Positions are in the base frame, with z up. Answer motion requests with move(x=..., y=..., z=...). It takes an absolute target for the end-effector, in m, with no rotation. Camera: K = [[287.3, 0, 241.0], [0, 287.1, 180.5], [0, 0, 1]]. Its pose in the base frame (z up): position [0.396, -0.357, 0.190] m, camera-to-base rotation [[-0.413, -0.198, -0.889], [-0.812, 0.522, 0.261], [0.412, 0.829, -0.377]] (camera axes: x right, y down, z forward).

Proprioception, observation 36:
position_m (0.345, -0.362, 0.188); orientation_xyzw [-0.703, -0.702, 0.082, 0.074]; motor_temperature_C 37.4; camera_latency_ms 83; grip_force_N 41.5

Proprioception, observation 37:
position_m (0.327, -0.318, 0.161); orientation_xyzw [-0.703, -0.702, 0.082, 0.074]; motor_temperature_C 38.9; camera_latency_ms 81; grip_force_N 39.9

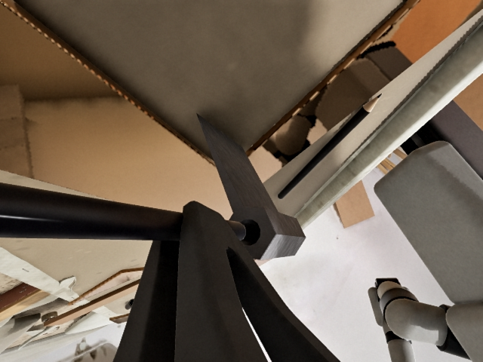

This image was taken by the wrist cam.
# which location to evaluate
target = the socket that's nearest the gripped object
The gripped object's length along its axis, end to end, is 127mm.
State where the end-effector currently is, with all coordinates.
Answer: (0.327, -0.318, 0.161)
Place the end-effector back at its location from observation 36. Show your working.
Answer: Now at (0.327, -0.318, 0.161)
Move by (0.018, -0.044, 0.027)
x: 0.327 + 0.018 = 0.345
y: -0.318 - 0.044 = -0.362
z: 0.161 + 0.027 = 0.188
Final answer: move(x=0.345, y=-0.362, z=0.188)
